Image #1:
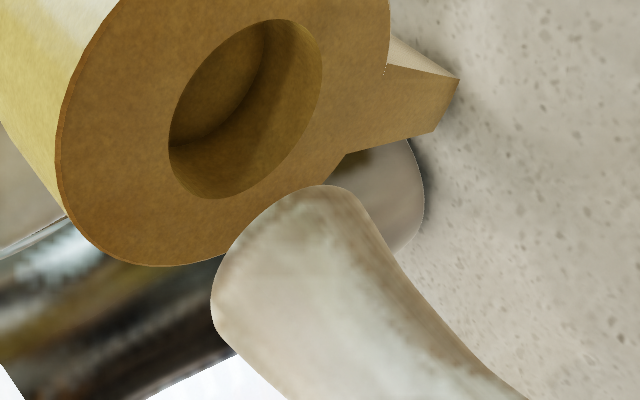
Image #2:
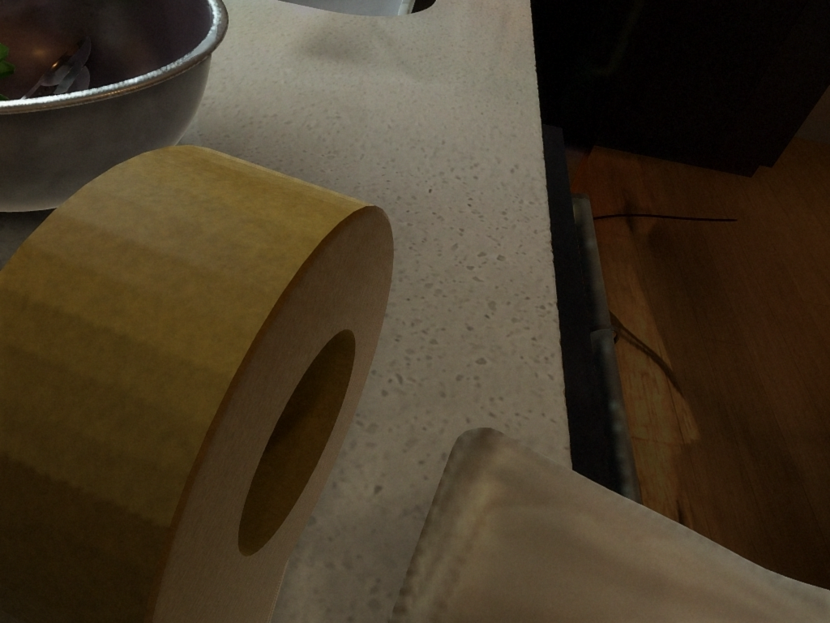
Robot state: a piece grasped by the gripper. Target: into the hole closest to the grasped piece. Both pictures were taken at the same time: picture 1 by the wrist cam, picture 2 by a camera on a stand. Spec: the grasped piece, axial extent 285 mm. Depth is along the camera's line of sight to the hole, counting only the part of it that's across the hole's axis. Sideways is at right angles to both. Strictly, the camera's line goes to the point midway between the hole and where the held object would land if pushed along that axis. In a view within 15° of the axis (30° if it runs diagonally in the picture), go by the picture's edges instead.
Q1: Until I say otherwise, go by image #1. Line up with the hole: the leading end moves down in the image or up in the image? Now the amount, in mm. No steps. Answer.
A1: 19.8 mm up

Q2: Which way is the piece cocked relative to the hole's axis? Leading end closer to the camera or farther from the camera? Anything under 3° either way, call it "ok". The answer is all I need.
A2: ok

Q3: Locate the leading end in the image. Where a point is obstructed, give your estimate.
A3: [276, 255]

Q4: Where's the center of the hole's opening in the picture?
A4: [250, 116]

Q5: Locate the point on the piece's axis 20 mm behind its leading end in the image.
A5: [331, 312]

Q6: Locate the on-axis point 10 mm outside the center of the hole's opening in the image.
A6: [274, 137]

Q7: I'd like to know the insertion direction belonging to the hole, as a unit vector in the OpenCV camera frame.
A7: [-0.64, -0.58, 0.50]

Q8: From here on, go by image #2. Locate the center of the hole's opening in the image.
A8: [305, 436]

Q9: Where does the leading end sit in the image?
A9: [414, 546]

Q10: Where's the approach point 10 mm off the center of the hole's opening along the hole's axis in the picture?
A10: [351, 455]

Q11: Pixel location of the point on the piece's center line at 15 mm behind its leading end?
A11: [503, 584]

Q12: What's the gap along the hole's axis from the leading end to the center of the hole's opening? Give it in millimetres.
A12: 27.8 mm

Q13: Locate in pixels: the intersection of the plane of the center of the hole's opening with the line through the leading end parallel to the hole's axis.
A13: [258, 480]

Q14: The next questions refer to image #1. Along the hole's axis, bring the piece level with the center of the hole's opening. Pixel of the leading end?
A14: [211, 187]
